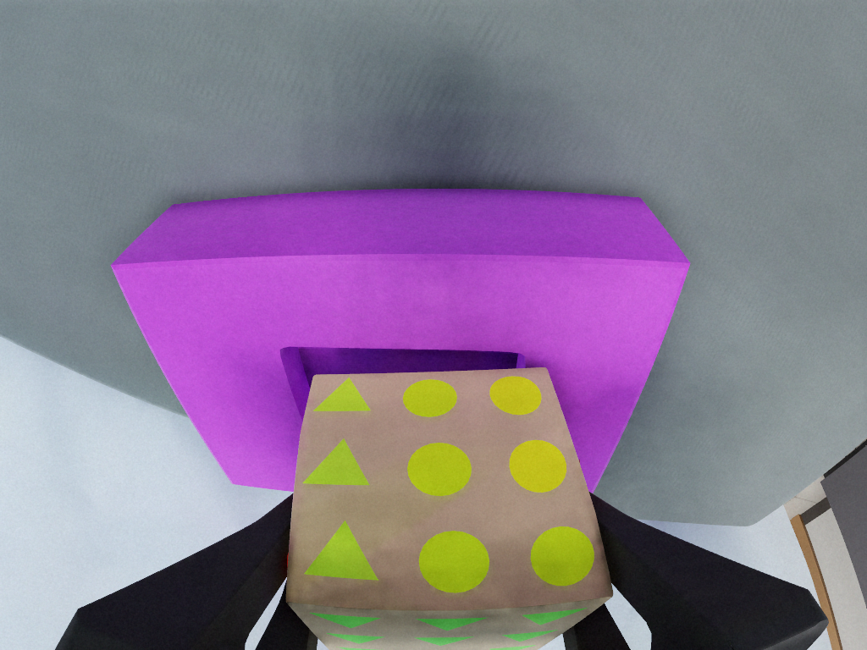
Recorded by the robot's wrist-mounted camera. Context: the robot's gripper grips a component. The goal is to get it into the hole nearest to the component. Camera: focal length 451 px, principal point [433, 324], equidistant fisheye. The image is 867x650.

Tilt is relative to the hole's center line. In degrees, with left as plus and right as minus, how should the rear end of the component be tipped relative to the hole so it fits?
+3°
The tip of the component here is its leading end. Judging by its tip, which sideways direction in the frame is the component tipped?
Left
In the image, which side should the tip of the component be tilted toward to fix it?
Right
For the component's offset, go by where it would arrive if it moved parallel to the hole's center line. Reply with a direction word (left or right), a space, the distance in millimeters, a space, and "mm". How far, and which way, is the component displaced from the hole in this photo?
right 8.2 mm
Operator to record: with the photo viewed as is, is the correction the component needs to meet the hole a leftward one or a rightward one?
Leftward
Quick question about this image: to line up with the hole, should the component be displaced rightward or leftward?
It should be displaced leftward.
